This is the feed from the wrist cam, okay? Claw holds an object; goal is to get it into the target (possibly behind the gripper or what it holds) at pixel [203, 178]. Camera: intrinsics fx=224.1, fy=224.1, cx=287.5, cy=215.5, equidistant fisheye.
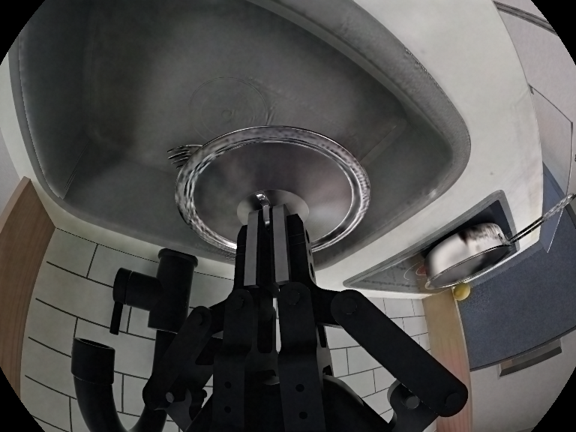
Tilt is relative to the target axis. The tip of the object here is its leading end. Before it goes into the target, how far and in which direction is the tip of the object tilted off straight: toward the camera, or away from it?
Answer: 2° away from the camera
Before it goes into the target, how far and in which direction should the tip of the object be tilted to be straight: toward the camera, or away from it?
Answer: 2° toward the camera
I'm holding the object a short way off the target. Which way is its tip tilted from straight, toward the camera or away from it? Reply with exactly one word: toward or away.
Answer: away
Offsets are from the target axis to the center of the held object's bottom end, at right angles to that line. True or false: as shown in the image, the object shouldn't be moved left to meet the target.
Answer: False
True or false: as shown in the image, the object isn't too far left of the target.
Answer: True
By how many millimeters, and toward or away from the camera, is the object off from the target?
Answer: 11.2 mm away from the camera.
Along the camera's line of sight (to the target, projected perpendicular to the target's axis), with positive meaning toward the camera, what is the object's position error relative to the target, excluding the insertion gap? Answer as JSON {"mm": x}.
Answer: {"mm": -11.2}
